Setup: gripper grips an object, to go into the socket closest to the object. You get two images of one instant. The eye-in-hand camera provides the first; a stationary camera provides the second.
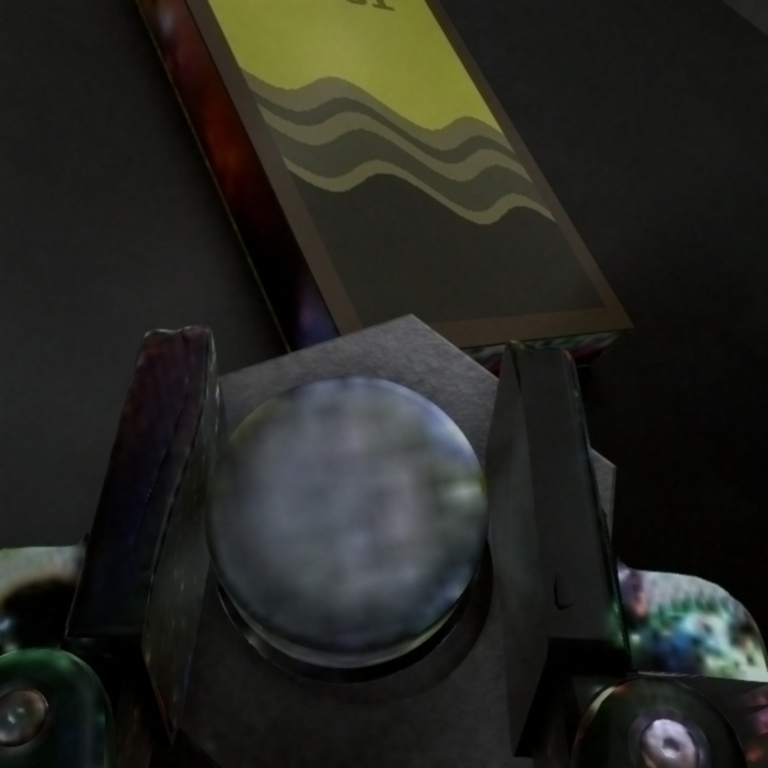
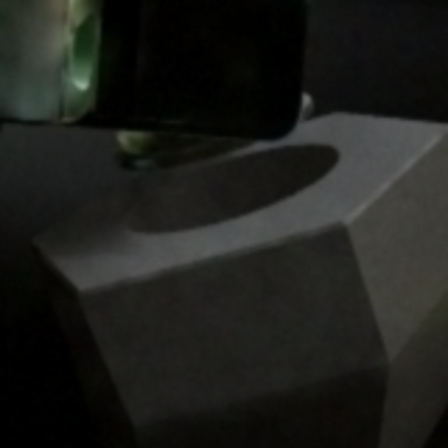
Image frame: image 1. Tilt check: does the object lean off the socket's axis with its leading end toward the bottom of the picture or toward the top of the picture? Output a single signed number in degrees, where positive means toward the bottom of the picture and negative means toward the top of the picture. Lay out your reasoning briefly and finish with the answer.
Leading end at [347, 545]
10 mm back along its center line: [346, 524]
If it were straight, that would be at [346, 526]
The difference has a component of 2.4 px toward the top of the picture
At about 8.91 px/mm, that's 2.4 / 8.91 = 0.3 mm
Its rear end leans asin(0.3 / 10) = 2° that way, so its leading end points toward the bottom of the picture
Answer: 2
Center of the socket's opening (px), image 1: [369, 557]
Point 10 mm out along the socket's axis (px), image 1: [371, 541]
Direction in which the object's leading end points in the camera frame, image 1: [-0.03, 0.39, 0.92]
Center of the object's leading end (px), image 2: [215, 137]
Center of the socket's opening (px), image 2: [230, 185]
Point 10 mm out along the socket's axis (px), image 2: [210, 125]
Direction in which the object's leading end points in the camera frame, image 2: [0.23, 0.95, 0.20]
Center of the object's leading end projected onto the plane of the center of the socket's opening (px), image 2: [229, 181]
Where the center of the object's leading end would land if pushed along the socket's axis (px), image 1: [347, 556]
